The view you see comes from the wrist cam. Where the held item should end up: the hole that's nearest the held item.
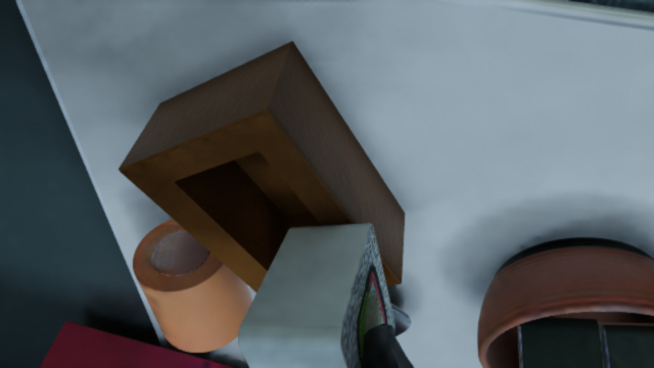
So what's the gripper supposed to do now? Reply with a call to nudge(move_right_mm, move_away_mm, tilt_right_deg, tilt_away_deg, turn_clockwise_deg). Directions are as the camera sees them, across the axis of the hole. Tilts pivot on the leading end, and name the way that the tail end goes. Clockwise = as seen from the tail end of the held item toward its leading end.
nudge(-23.9, -8.5, 7, 13, -14)
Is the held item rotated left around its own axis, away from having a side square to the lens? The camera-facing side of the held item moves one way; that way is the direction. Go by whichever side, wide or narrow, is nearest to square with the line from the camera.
Yes
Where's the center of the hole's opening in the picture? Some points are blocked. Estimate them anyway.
[265, 221]
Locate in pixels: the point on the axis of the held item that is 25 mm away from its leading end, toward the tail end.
[323, 352]
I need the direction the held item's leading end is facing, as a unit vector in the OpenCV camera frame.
[0.24, -0.52, 0.82]
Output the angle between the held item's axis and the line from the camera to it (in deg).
44°
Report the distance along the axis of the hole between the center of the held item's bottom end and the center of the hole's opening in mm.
6 mm
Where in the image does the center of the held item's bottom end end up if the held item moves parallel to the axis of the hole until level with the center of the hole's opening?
[348, 258]
